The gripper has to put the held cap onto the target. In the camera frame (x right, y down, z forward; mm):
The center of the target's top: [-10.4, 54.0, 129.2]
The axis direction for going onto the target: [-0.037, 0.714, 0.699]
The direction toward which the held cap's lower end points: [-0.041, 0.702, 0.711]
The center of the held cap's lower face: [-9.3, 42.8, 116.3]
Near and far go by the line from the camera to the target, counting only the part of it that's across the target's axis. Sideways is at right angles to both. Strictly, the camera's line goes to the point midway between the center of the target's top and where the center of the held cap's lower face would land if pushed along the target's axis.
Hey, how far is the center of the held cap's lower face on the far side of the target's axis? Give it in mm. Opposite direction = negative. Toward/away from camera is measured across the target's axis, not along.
-1.6
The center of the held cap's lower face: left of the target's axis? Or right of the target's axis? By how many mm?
right, 0.3 mm
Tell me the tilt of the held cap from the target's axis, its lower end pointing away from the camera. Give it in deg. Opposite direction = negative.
1.0
